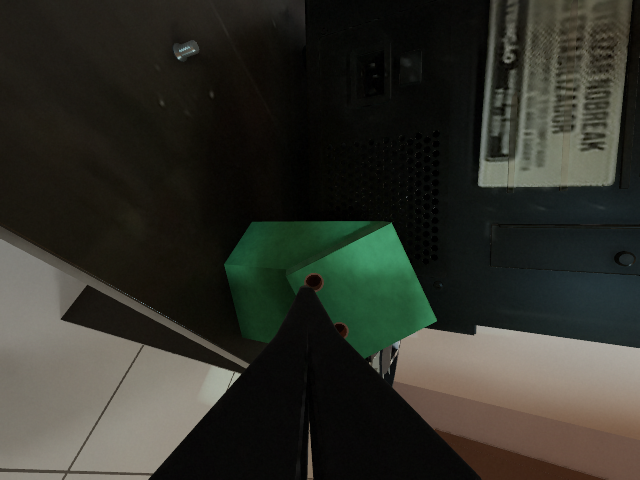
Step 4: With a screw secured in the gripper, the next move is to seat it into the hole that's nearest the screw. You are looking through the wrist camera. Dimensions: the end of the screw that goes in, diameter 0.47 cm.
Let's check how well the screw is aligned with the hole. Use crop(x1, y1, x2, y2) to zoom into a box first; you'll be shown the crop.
crop(260, 240, 360, 340)
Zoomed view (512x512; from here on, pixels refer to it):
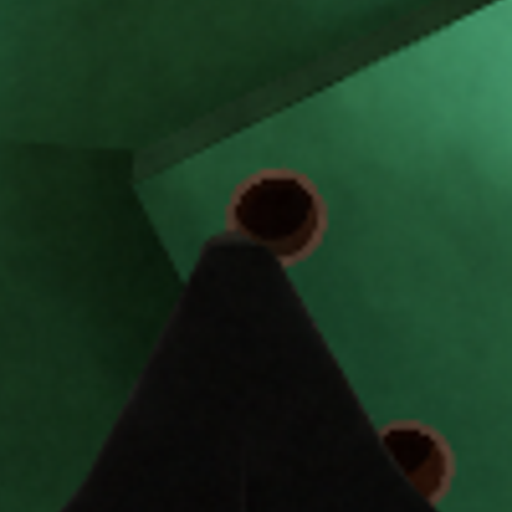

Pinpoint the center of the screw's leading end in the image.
(229, 253)

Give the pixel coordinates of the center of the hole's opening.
(276, 218)

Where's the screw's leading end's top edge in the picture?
(229, 226)

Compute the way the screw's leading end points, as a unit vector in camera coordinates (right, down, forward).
[-0.05, -0.40, 0.91]

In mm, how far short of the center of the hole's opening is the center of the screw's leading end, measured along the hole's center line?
Hard to tell when looking along the axis: probably 0 to 11 mm. A look from the side would settle it.

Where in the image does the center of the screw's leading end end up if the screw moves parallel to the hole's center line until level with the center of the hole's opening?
(229, 244)

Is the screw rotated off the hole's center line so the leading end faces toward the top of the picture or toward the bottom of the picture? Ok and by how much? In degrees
Hard to tell from this view: probably between 40° up and 42° down. A closer look or another angle would help.

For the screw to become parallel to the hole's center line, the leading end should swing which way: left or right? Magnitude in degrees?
Unclear from this view: probably between 67° left and 14° right. I'd look again from closer, or from another side.

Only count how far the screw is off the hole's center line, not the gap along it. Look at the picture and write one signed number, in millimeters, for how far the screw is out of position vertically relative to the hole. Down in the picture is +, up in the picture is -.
+2 mm

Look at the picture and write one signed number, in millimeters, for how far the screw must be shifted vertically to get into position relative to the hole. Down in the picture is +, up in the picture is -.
-2 mm

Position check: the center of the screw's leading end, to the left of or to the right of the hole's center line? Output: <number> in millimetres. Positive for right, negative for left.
-4

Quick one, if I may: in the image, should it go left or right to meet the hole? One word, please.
right
